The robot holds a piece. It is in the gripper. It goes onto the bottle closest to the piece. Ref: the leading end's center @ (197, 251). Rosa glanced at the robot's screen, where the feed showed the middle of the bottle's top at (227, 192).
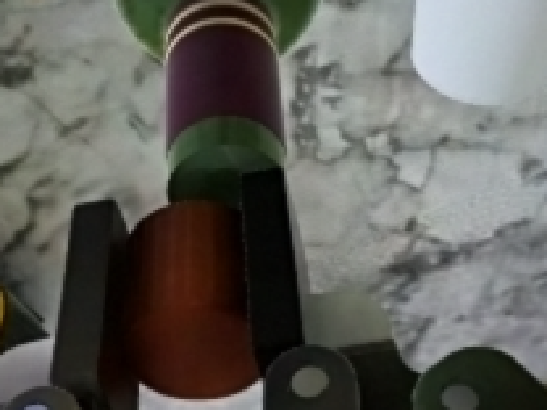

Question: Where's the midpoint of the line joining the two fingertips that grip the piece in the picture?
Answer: (192, 226)
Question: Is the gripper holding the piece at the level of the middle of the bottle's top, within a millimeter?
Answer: no
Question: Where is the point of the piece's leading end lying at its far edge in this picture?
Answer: (198, 299)
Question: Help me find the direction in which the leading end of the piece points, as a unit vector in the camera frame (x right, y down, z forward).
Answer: [0.00, -0.61, 0.80]
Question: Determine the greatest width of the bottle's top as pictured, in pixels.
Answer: 122 px
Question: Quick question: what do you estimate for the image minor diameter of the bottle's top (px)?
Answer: 91 px
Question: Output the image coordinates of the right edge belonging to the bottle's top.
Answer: (289, 190)
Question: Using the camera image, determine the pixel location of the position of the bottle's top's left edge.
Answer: (166, 193)
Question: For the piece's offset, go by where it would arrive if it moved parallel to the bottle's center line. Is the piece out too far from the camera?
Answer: Yes
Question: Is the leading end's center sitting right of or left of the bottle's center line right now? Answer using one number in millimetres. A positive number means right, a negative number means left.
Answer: -5.4
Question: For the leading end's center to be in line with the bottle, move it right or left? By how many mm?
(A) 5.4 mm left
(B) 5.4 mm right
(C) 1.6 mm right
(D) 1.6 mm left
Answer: B
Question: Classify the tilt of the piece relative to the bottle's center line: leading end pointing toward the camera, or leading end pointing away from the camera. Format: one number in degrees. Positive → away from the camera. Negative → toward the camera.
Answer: -0.8
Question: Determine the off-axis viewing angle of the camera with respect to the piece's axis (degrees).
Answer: 45.8°
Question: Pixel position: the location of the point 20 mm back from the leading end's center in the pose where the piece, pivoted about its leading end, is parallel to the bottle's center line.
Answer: (197, 345)
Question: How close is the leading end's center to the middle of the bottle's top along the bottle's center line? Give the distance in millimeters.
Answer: 6.0 mm
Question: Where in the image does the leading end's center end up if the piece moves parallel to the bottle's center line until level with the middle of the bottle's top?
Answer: (196, 226)
